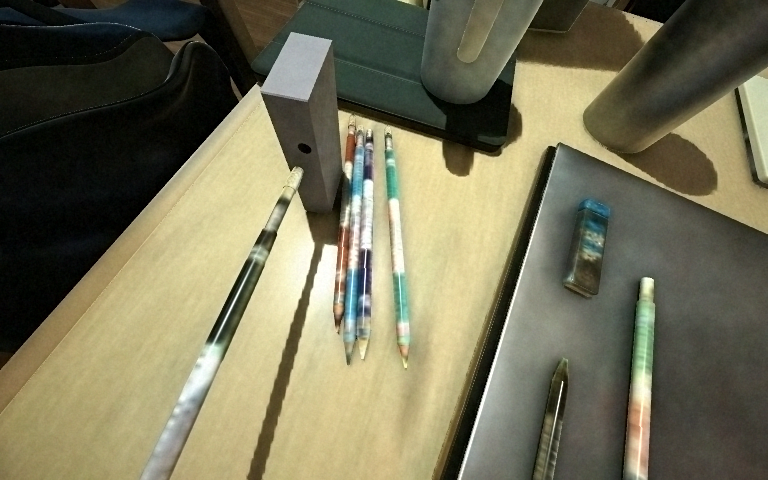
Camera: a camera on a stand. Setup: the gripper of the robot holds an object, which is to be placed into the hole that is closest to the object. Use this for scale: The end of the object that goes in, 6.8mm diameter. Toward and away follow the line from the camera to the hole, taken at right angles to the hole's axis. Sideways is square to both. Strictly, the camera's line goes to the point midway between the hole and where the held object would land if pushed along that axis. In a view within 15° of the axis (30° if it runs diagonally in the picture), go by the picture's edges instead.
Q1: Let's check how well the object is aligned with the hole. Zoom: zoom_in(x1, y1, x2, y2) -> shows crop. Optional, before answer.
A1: zoom_in(250, 130, 350, 230)
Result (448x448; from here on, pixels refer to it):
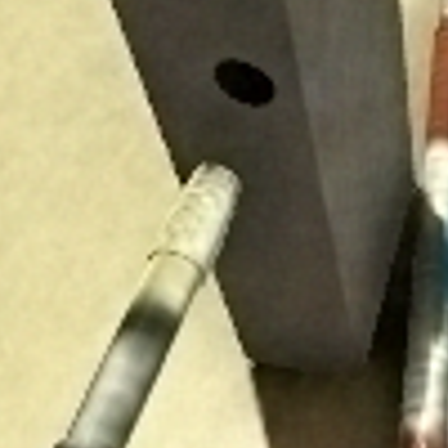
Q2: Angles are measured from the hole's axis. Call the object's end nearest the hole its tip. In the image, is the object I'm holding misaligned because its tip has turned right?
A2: Yes
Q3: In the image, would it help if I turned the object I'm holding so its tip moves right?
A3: No
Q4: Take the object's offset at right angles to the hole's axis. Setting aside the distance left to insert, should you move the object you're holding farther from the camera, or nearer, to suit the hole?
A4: Nearer
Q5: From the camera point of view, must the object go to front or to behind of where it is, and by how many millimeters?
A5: To front, 9.5 mm
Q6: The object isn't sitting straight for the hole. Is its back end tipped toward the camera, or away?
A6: Toward
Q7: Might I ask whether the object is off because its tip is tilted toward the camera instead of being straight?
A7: No
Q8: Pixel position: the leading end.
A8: [219, 177]
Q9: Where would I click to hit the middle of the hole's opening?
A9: [244, 83]
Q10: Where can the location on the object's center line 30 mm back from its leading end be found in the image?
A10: [130, 370]
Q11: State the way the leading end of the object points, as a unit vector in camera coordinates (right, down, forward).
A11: [0.15, -0.85, 0.51]
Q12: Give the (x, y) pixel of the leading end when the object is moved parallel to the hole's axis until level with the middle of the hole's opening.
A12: [236, 131]
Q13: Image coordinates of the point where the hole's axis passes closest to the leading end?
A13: [227, 130]
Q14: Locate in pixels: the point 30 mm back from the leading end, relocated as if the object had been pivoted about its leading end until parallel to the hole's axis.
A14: [143, 388]
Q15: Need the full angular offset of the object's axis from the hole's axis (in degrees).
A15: 6.9 degrees
